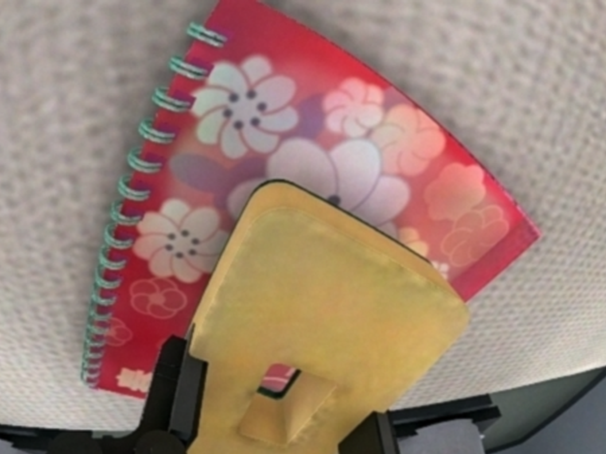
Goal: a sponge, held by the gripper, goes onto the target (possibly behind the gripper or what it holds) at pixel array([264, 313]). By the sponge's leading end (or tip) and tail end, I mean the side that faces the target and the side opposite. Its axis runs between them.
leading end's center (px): (281, 347)
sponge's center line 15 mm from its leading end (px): (284, 376)
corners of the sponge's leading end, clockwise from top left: (265, 167), (441, 268), (292, 442), (157, 407)
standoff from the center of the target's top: 2.6 cm
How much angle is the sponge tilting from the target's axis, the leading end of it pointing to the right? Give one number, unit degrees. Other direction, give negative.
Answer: 1
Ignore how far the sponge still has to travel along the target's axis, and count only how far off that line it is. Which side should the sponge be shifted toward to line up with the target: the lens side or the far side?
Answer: the far side
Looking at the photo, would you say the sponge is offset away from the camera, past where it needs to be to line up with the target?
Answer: No
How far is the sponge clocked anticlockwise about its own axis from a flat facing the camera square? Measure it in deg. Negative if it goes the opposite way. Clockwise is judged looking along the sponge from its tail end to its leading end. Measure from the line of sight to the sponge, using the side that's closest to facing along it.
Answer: -32
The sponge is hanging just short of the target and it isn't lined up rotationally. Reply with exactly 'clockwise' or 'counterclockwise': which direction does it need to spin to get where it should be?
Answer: clockwise
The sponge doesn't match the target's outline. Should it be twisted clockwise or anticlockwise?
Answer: clockwise
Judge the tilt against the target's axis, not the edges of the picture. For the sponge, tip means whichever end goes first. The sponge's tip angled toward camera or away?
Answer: away
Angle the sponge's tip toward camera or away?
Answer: toward
